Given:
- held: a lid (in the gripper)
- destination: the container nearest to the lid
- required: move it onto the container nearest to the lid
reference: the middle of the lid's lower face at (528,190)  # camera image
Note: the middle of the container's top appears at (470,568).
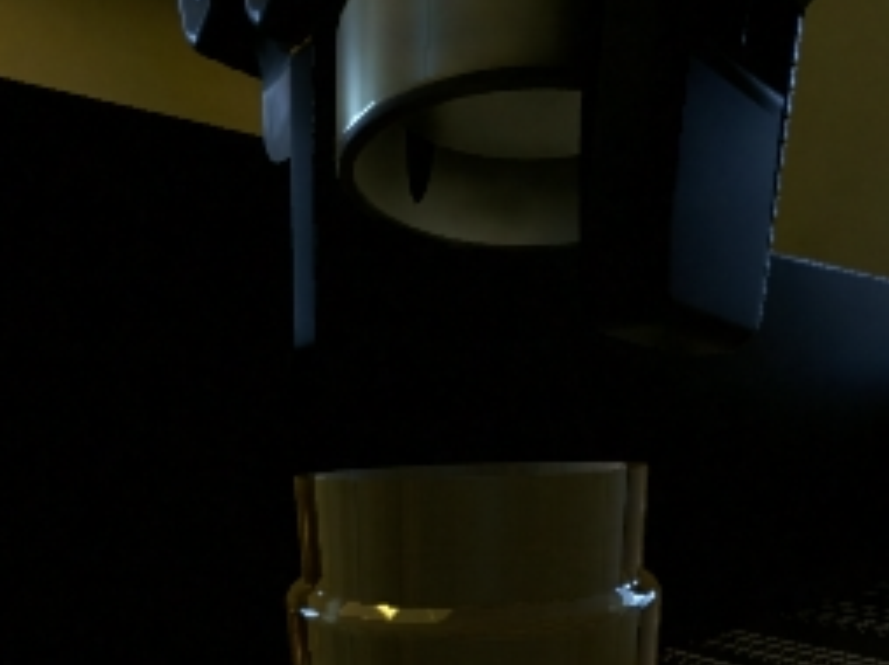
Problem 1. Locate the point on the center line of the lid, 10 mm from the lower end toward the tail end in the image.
(534,89)

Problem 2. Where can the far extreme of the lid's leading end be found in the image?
(521,255)

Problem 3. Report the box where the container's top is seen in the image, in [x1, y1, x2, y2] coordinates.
[290, 542, 654, 611]

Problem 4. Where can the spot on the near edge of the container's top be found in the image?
(460,612)

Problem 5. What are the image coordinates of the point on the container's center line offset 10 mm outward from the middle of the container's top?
(468,481)

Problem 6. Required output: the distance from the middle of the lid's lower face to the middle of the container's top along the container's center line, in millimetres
42

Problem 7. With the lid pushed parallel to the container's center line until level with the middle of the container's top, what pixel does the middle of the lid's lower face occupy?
(525,551)

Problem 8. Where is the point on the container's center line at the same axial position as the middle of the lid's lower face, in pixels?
(463,153)

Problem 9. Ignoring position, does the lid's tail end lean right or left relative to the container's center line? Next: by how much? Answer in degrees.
4° right

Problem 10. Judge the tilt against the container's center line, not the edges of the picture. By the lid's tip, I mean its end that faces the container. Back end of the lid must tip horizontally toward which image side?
Left

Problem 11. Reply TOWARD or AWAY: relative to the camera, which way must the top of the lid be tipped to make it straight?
TOWARD

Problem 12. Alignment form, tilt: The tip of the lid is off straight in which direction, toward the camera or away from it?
The tip is off straight by 4° toward the camera.

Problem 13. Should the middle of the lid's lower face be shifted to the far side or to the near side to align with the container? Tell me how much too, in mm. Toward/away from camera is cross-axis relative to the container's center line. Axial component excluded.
12 mm to the near side

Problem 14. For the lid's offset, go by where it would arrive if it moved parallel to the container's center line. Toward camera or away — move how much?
12 mm toward the camera.

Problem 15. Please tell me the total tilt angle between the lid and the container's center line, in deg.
6
